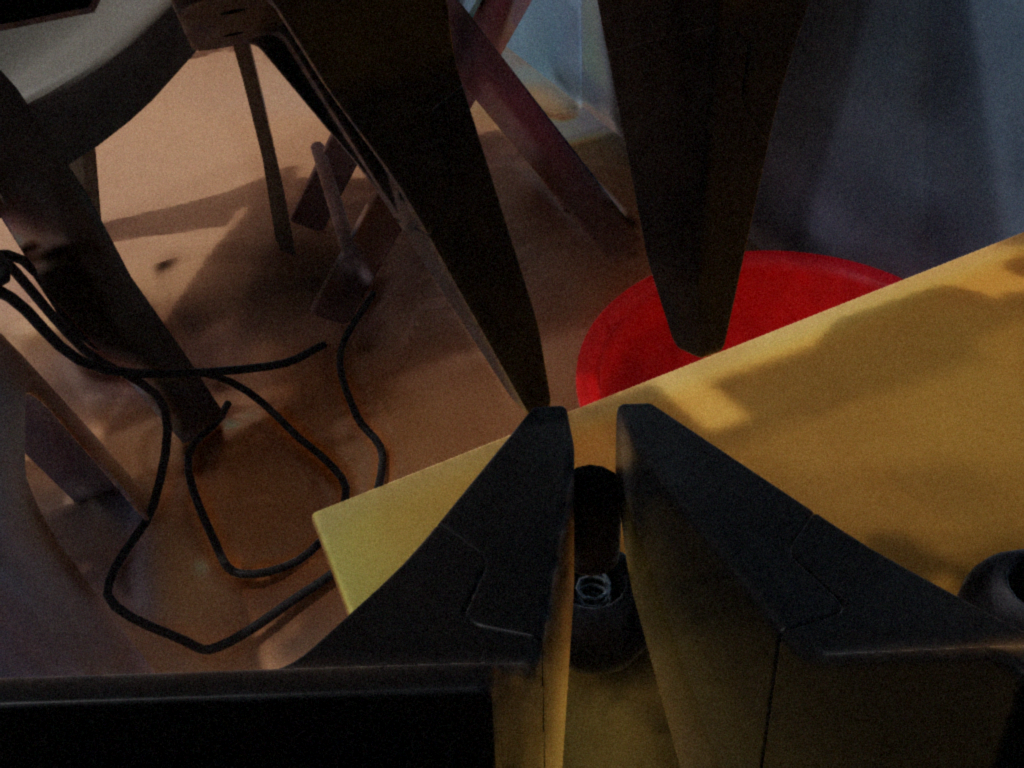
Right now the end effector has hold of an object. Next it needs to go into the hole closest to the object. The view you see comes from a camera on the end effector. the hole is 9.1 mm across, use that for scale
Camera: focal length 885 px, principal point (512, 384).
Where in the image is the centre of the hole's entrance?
(592, 578)
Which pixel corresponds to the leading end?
(590, 557)
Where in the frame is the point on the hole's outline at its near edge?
(594, 606)
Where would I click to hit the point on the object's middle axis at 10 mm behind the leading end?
(591, 498)
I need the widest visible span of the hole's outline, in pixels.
66 px
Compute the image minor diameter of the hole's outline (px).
55 px
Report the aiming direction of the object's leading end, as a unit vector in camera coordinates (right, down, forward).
[0.03, 0.85, 0.52]
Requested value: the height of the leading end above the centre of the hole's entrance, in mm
5 mm
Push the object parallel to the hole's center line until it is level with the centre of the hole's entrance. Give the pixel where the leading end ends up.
(591, 580)
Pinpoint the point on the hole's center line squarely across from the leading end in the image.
(591, 554)
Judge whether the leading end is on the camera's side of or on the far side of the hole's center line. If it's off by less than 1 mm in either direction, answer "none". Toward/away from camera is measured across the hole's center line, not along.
none
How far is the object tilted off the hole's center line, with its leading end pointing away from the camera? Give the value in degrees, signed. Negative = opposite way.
-10.4
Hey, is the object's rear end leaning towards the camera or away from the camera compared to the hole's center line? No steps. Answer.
Away
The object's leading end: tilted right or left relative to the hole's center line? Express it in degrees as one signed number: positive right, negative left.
-3.6
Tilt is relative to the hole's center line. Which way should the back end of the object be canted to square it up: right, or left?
It should be canted left.
